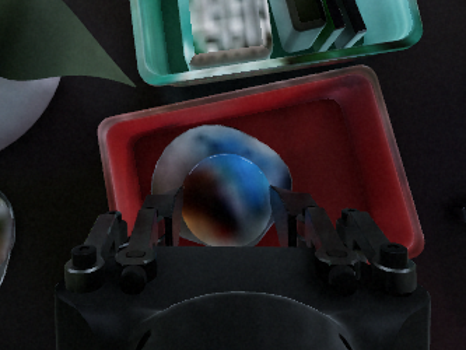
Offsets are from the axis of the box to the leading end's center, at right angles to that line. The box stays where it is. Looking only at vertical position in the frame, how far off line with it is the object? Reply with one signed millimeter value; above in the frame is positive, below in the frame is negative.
-1.0 mm
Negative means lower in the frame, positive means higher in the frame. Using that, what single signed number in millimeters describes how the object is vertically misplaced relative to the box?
-1.0 mm
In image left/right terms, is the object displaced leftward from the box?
Yes
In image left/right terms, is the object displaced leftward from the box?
Yes
